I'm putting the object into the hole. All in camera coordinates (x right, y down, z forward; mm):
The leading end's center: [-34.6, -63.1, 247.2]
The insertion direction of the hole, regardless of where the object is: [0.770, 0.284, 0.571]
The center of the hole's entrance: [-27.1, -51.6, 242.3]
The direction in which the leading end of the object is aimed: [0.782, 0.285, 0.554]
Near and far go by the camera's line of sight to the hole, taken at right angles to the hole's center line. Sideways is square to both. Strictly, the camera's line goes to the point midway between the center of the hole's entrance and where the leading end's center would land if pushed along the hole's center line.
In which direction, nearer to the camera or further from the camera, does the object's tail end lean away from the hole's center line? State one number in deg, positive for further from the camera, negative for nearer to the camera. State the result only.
1
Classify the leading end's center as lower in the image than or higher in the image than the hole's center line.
higher
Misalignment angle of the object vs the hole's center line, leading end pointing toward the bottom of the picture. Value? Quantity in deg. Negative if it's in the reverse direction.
0
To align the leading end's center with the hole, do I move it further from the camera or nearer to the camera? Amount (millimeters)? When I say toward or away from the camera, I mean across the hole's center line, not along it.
nearer, 11.6 mm
